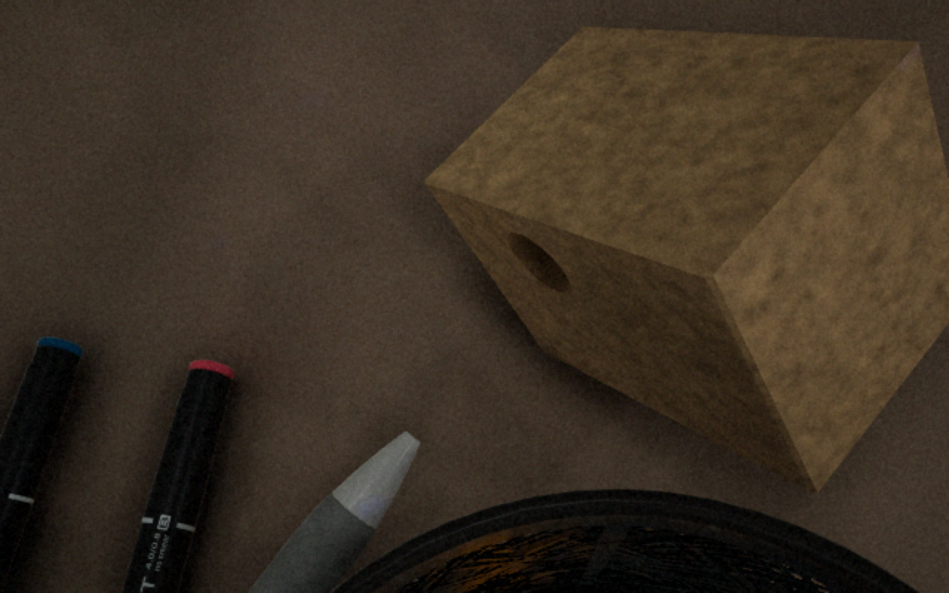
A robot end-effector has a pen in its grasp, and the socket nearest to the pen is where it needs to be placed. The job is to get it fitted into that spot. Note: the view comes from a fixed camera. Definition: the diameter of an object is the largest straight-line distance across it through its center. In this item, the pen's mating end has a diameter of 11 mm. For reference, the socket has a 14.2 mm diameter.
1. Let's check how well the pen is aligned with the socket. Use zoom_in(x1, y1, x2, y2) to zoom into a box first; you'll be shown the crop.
zoom_in(200, 113, 680, 593)
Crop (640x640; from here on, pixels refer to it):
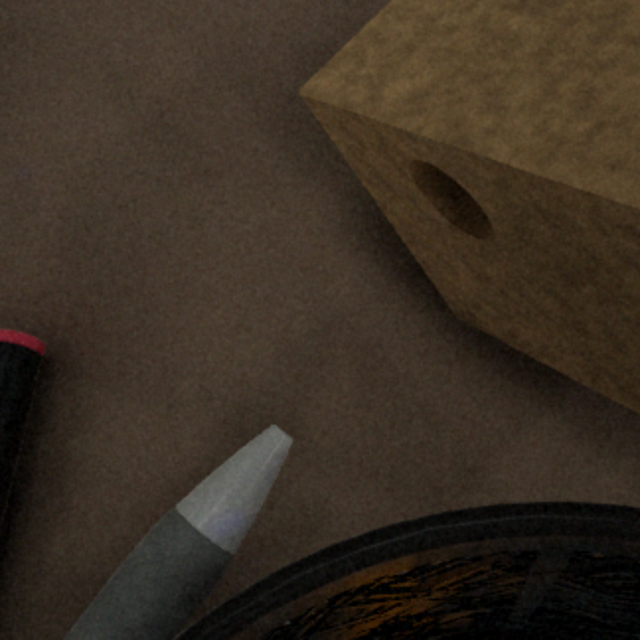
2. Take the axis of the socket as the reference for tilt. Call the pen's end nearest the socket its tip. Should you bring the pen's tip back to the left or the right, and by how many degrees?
The right, 4°
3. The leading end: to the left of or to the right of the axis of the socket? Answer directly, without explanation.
right
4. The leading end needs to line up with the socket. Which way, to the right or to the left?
left
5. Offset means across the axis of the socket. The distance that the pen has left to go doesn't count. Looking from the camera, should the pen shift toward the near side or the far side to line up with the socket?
Near side
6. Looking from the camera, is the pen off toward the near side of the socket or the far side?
Far side
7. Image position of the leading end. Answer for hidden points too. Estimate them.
(283, 431)
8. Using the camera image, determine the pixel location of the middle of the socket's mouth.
(450, 200)
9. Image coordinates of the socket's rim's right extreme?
(491, 238)
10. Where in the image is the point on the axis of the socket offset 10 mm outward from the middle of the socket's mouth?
(398, 255)
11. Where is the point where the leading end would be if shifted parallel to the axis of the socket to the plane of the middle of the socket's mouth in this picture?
(464, 239)
